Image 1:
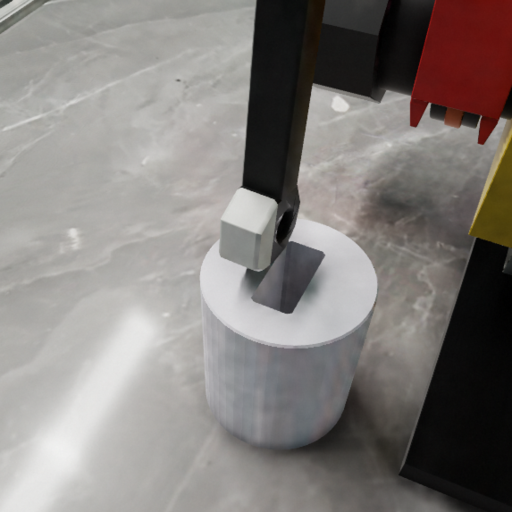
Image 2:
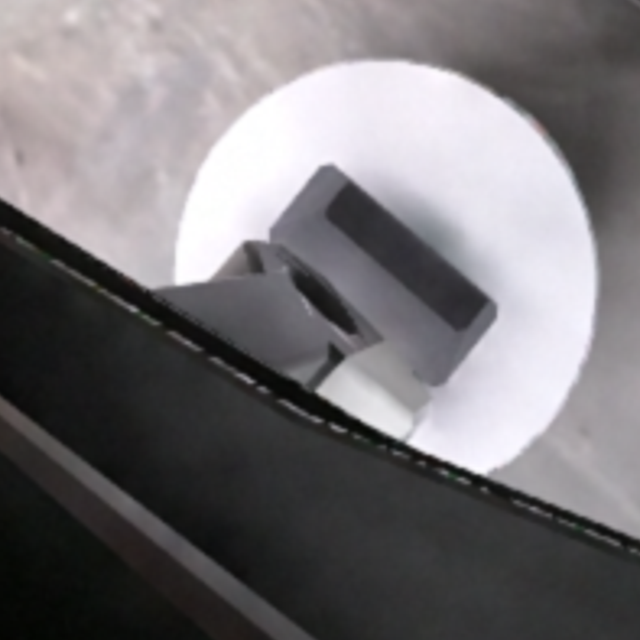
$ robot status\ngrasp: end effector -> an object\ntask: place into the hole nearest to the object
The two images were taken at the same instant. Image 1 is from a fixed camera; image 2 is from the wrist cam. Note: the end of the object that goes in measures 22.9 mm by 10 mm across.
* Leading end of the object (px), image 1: (258, 253)
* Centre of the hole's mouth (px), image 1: (289, 275)
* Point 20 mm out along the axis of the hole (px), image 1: (297, 211)
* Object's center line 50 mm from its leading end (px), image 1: (282, 35)
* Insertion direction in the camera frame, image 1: [-0.04, 0.61, 0.79]
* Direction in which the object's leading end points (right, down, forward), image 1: [-0.08, 0.68, 0.73]
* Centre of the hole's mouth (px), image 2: (380, 273)
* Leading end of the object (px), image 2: (327, 349)
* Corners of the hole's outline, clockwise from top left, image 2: (326, 157), (504, 309), (437, 392), (262, 237)
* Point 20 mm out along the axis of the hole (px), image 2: (352, 298)
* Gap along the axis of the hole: 4.2 mm
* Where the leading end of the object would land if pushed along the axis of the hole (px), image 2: (334, 342)
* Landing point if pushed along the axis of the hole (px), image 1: (257, 266)

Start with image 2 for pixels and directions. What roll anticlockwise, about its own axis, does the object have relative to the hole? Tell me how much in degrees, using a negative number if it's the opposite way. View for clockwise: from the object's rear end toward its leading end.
-3

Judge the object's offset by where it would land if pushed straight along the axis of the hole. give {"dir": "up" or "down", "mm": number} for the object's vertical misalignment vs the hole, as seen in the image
{"dir": "down", "mm": 7.0}

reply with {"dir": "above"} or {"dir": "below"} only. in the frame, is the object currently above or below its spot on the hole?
{"dir": "below"}

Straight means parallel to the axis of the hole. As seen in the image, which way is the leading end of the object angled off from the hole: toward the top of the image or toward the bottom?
bottom

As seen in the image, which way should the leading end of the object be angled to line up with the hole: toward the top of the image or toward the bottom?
top

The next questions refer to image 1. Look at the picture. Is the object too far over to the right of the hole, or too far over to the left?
left

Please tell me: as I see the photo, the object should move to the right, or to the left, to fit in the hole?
To the right

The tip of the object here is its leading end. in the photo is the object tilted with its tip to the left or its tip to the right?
left

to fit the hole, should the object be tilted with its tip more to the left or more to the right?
right
